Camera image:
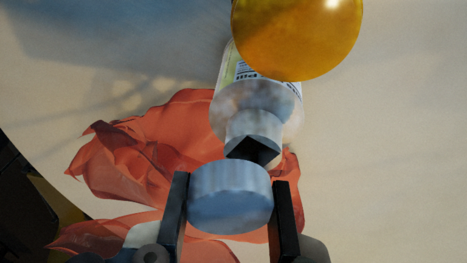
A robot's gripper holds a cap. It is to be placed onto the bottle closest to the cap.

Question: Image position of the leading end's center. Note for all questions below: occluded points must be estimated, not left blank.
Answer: (229,185)
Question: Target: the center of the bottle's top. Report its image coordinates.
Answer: (252,154)
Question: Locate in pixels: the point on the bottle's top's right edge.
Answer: (282,158)
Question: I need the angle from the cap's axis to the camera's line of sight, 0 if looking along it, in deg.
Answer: 55.6°
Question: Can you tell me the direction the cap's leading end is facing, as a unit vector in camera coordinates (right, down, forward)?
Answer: [-0.06, -0.71, 0.70]
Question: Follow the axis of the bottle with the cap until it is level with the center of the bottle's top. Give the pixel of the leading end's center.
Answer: (234,150)
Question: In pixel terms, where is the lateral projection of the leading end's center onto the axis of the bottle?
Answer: (249,189)
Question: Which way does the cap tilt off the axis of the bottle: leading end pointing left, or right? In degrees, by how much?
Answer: left, 9.7°
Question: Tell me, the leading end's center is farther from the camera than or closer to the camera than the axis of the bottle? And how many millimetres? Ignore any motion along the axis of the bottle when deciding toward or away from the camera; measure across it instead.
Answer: closer, 2 mm
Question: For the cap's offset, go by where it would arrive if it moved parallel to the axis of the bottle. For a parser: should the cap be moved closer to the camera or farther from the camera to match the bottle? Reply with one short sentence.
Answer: It should be moved farther from the camera.
